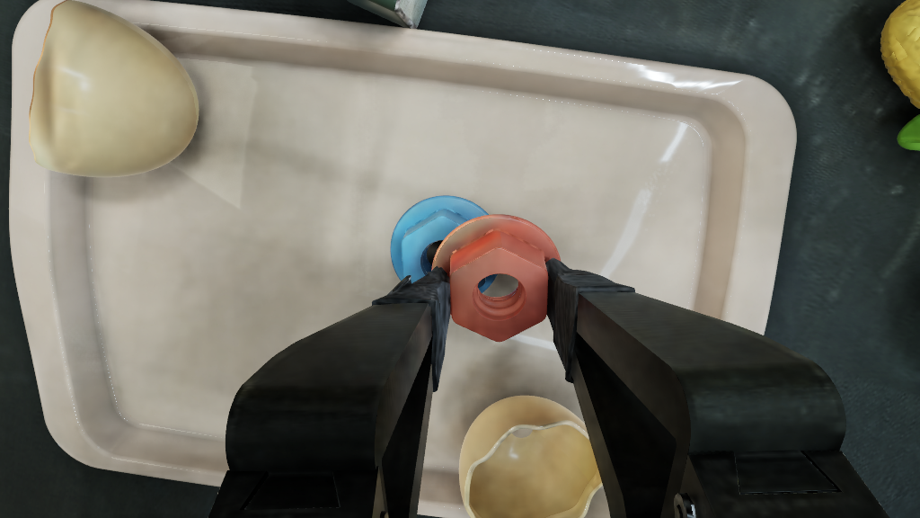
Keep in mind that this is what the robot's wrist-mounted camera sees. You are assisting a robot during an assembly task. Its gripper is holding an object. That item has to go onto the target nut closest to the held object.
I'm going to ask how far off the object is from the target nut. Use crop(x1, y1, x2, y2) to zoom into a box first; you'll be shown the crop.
crop(380, 90, 690, 400)
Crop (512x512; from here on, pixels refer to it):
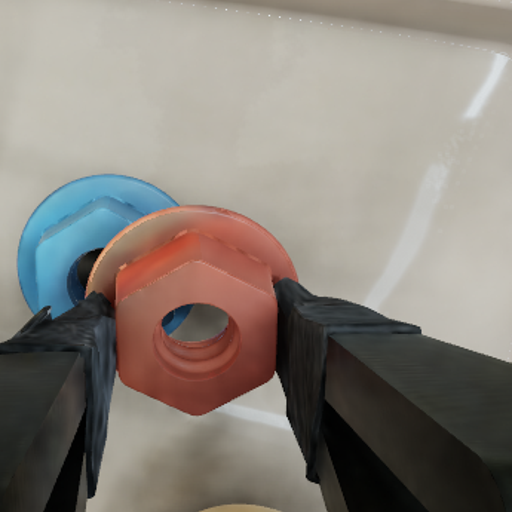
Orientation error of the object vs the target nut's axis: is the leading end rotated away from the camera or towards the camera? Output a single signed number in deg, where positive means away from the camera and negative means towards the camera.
-10
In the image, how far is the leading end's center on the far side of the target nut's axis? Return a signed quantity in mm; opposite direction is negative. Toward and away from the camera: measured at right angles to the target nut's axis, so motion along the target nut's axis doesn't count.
-2
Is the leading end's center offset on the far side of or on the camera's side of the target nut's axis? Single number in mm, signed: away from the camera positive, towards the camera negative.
-2
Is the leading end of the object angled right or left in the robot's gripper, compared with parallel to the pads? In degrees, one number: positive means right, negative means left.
0
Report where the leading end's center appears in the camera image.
[192, 302]
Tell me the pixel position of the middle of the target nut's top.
[104, 284]
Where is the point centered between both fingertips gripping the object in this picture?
[192, 311]
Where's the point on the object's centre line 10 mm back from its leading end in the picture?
[195, 332]
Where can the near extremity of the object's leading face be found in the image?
[207, 202]
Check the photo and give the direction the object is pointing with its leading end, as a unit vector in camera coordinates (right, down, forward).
[0.00, -0.43, 0.90]
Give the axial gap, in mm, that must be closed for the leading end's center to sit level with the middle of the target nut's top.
10 mm
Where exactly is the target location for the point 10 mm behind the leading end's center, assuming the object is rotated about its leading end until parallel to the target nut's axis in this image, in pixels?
[193, 321]
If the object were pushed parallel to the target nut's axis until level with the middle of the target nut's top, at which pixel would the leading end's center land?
[191, 284]
